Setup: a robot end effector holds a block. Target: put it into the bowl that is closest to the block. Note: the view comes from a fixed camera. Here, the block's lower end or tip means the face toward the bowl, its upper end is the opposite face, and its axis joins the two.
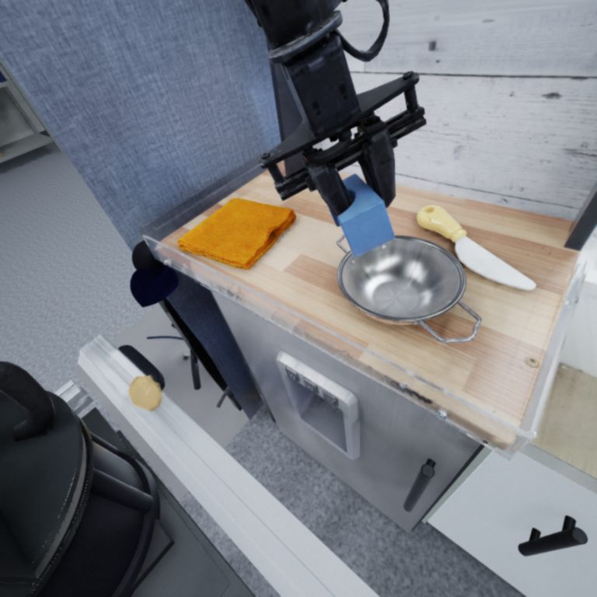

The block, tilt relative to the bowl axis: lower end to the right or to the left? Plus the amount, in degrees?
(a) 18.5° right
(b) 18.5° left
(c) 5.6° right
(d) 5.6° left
a
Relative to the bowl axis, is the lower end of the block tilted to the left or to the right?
right
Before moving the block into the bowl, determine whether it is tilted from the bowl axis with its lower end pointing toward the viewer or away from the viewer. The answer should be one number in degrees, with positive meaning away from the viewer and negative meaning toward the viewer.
-1.3
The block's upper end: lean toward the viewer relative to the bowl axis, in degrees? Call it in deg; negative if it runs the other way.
-1.3
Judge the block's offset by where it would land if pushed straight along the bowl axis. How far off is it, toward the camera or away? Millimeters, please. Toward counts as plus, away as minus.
-6 mm
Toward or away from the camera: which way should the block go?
Toward the camera
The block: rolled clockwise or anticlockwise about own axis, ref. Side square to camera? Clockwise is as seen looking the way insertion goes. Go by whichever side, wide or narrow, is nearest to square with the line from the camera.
anticlockwise
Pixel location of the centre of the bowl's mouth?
(398, 273)
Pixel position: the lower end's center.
(362, 230)
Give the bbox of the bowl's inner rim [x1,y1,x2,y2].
[341, 238, 461, 317]
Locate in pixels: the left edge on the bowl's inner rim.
(341, 271)
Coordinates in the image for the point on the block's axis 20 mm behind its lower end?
(353, 207)
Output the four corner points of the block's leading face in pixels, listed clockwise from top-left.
(334, 223), (368, 205), (396, 238), (354, 259)
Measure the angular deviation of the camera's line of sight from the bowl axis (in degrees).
47.4°
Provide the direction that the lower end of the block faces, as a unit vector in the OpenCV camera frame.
[0.44, 0.68, 0.59]
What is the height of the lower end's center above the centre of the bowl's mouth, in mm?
37 mm
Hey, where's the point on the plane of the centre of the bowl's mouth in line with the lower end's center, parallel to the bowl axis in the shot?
(362, 266)
